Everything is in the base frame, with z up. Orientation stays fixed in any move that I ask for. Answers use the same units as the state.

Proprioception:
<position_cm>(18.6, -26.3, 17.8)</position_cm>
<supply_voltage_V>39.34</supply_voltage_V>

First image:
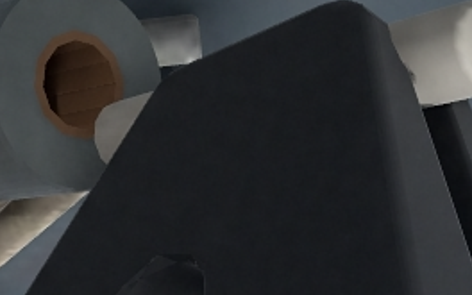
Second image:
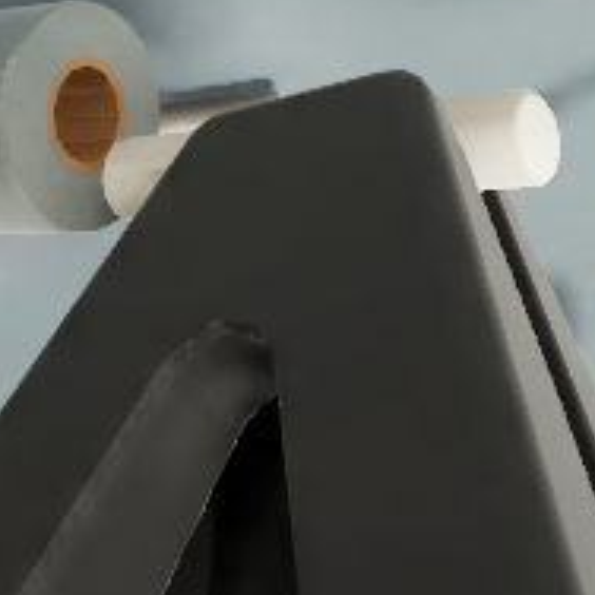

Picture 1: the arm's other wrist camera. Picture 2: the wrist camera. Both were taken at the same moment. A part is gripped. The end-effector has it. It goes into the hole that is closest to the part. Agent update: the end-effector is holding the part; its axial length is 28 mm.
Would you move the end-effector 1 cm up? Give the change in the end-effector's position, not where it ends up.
(0.0, 0.0, 1.0)
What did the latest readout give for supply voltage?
39.34 V
